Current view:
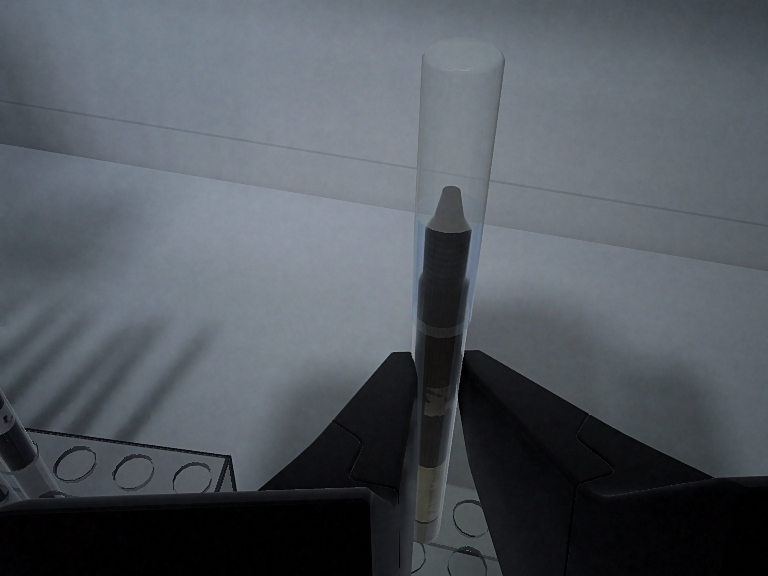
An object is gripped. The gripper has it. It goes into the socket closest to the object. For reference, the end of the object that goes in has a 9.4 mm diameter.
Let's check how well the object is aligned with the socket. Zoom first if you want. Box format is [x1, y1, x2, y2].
[350, 406, 520, 576]
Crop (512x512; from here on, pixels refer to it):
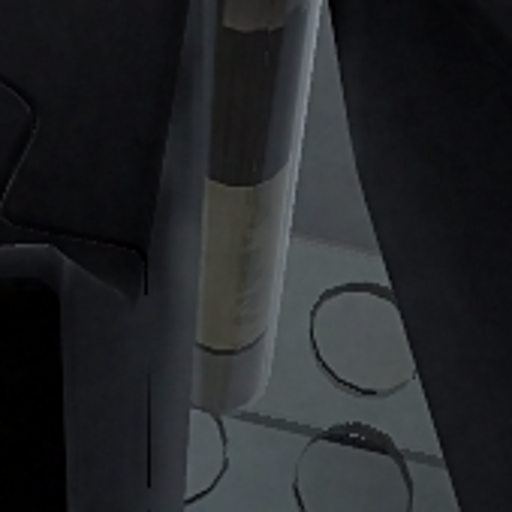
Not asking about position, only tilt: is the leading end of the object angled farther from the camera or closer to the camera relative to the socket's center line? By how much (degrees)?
farther, 2 deg
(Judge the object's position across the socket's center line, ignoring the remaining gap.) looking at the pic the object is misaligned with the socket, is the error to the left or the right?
to the right
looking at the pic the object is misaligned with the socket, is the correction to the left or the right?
to the left
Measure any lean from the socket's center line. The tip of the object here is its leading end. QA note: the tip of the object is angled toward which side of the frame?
Right
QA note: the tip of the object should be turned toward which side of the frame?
Left
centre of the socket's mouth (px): (168, 440)
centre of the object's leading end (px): (218, 365)
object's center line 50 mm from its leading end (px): (243, 70)
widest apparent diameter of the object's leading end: 106 px
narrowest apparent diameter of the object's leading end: 100 px
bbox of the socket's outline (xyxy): [111, 381, 226, 500]
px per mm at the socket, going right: 10.2
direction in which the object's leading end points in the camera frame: [0.01, 0.72, 0.70]
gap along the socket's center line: 18.3 mm
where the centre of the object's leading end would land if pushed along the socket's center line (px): (195, 446)
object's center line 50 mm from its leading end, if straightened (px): (306, 63)
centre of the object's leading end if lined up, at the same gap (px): (189, 359)
